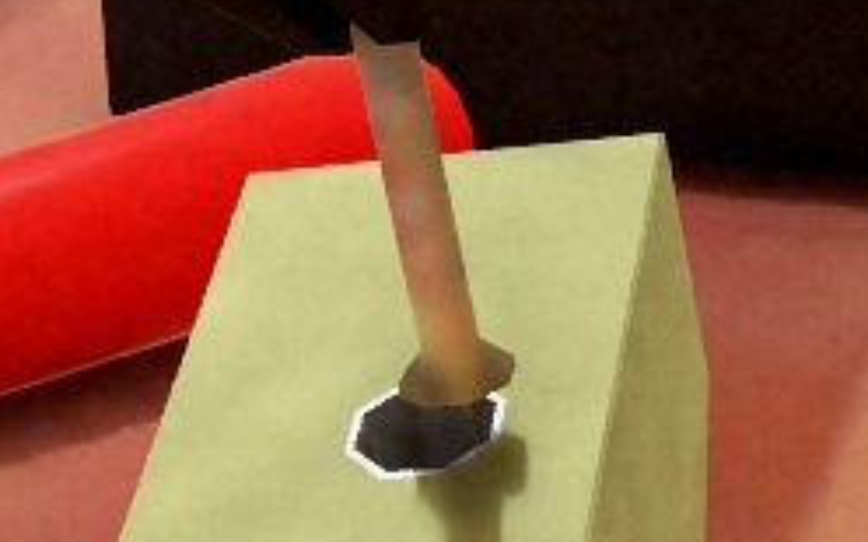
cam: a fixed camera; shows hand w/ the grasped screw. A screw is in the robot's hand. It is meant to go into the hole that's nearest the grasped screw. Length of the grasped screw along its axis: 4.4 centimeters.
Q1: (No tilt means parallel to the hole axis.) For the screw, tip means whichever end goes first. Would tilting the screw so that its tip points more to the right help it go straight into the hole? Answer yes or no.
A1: yes

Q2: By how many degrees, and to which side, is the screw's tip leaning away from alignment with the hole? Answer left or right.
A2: 2 degrees, left

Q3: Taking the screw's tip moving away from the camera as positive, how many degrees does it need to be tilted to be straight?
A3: 13°

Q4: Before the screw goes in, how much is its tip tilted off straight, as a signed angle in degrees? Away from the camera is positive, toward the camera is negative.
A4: -13°

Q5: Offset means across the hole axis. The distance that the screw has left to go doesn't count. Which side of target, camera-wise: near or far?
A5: Near.

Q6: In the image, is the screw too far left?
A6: No

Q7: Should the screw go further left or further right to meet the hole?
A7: left
